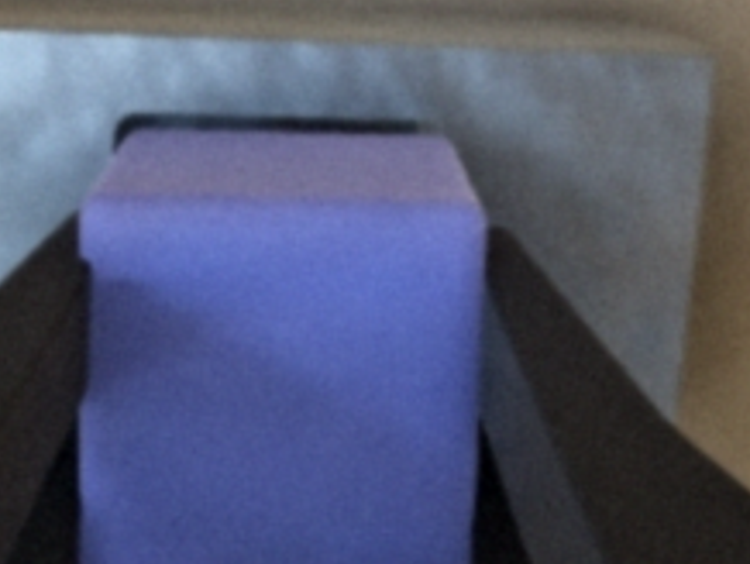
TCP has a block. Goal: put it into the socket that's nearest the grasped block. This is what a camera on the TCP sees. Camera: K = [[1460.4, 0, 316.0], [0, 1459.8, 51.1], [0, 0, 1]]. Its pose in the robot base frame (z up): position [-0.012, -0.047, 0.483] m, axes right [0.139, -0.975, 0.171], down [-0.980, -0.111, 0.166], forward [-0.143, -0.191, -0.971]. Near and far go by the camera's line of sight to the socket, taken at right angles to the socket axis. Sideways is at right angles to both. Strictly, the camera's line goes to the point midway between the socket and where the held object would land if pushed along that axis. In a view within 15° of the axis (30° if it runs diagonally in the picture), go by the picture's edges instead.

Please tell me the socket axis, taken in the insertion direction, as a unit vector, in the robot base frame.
[0.00, 0.00, -1.00]
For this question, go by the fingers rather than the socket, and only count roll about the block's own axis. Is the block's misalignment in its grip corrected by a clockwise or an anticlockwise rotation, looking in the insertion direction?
Clockwise
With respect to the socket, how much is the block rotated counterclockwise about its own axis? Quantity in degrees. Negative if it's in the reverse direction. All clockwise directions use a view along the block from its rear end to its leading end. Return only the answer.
2
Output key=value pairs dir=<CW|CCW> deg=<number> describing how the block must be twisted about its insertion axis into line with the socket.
dir=CW deg=2
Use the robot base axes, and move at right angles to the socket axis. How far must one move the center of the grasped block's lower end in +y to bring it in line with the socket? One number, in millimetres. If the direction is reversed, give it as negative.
0.4
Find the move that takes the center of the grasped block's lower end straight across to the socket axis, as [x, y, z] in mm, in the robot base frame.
[-0.3, 0.4, 0.0]
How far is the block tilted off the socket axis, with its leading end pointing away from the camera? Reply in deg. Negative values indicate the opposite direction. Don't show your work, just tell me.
5
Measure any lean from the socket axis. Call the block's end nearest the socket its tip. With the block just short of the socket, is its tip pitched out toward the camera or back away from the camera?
Back away from the camera
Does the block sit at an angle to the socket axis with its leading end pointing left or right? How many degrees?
8° right
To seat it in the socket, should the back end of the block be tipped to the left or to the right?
right
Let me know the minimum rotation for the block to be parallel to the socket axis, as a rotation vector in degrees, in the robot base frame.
[10, 0, 0]
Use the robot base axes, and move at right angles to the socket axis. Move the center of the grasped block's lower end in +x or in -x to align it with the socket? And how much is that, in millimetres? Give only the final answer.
0.3 mm -x
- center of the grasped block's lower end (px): (285, 297)
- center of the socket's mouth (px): (275, 288)
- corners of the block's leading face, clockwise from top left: (125, 125), (453, 133), (441, 463), (123, 456)
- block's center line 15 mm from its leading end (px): (282, 356)
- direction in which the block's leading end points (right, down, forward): [0.00, -0.14, 0.99]
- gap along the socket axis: 3.2 mm
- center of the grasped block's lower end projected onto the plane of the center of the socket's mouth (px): (280, 285)
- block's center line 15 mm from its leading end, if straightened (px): (314, 360)
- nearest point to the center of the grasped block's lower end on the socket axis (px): (280, 300)
